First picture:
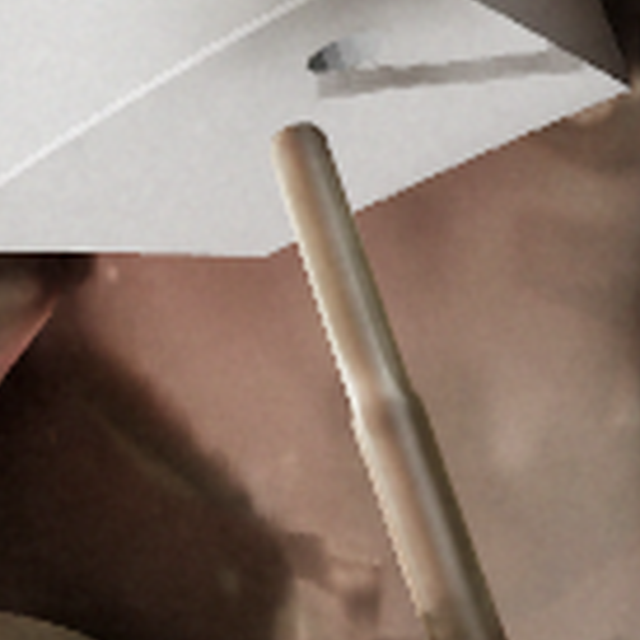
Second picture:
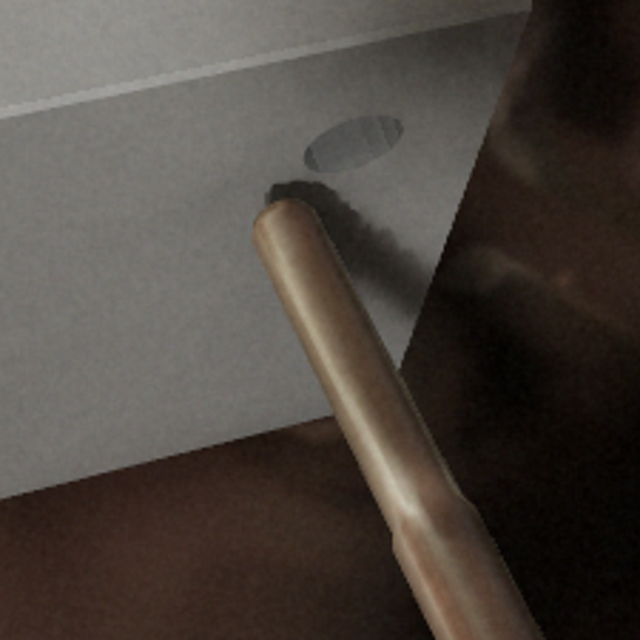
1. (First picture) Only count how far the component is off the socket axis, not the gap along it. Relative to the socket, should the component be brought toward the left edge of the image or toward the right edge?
It should be brought toward the right edge.

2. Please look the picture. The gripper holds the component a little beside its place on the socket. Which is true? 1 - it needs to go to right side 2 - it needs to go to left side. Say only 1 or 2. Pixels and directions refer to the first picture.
1

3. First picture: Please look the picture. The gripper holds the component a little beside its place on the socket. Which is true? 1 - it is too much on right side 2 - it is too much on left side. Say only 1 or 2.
2

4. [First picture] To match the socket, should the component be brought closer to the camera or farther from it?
Closer

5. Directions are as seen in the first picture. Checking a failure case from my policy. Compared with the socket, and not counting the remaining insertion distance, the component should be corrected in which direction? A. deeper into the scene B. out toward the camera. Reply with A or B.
B

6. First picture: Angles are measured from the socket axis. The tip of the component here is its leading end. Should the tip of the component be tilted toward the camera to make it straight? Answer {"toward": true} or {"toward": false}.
{"toward": true}
